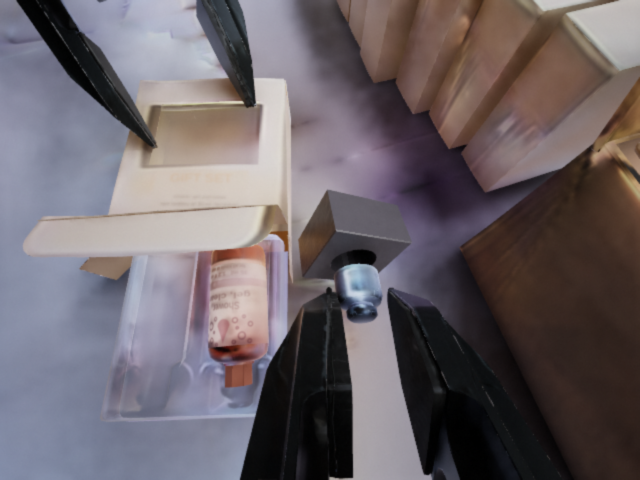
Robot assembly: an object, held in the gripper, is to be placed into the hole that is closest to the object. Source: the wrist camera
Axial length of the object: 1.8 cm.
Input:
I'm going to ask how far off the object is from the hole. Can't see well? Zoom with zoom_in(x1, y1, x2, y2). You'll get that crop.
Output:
zoom_in(300, 220, 410, 330)
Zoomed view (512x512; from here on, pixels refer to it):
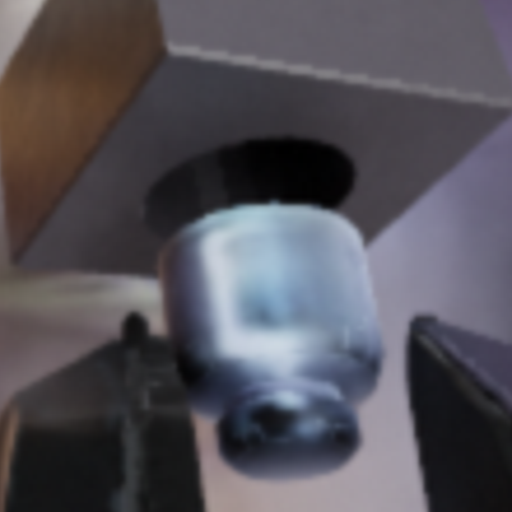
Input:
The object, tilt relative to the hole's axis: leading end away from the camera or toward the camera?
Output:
away
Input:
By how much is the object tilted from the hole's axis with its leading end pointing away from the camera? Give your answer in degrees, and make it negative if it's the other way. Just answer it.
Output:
3
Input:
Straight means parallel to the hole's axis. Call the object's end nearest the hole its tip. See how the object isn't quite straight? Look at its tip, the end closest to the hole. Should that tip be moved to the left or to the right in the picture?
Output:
Left
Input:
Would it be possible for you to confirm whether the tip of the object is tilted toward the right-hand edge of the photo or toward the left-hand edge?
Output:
It is tilted toward the right-hand edge.
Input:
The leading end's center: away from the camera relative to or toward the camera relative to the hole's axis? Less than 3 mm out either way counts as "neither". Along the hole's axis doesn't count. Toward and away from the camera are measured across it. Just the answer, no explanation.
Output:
neither
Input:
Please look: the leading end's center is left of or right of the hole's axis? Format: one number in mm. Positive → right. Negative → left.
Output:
-0.3
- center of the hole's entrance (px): (248, 196)
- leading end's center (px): (259, 255)
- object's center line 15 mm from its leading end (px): (285, 421)
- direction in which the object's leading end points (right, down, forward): [-0.06, -0.79, 0.61]
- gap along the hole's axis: 6.4 mm
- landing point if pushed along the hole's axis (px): (244, 192)
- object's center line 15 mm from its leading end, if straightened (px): (298, 421)
